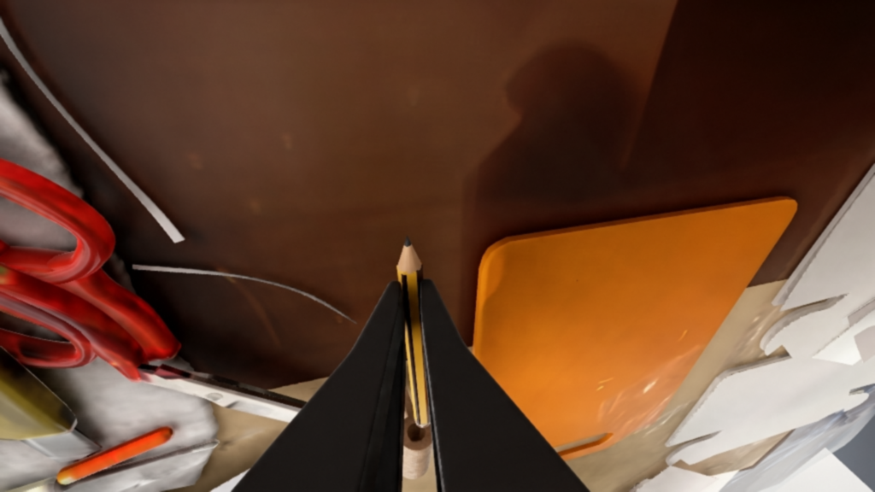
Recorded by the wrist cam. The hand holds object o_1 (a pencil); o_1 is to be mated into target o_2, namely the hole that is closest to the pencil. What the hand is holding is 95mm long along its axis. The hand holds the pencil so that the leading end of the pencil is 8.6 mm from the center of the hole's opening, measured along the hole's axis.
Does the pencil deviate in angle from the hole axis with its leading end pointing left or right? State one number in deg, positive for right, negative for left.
+6

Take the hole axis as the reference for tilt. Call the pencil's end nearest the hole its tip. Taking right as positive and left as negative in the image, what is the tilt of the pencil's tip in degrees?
6°

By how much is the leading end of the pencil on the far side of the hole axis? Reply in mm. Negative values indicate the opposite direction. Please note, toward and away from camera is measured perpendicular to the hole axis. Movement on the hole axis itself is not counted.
0

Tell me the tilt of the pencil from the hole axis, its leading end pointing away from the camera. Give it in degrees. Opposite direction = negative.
+5

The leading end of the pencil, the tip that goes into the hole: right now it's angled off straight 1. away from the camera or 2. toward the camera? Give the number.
1
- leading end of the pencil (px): [423, 421]
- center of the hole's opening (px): [416, 431]
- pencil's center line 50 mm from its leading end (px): [416, 345]
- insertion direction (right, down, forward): [-0.10, 0.82, 0.56]
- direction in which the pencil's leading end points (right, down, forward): [0.02, 0.78, 0.62]
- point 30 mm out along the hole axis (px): [421, 388]
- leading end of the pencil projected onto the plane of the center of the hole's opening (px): [421, 432]
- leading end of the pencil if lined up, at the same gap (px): [417, 420]
